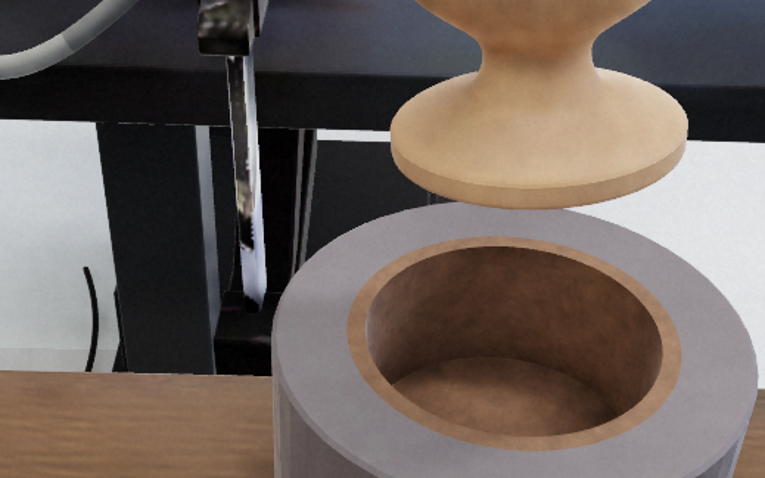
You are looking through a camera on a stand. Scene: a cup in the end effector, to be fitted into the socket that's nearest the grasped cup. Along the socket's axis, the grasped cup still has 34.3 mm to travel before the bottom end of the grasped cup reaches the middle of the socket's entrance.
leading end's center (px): (536, 145)
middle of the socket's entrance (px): (513, 333)
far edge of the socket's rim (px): (524, 247)
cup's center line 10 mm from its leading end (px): (536, 77)
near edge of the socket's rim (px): (499, 434)
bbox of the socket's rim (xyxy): [365, 246, 662, 436]
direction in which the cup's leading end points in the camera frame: [0.07, 0.83, 0.55]
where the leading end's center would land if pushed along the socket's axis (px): (511, 333)
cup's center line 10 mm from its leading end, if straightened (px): (545, 81)
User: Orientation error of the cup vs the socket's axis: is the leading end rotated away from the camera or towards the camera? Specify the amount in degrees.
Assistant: towards, 6 degrees
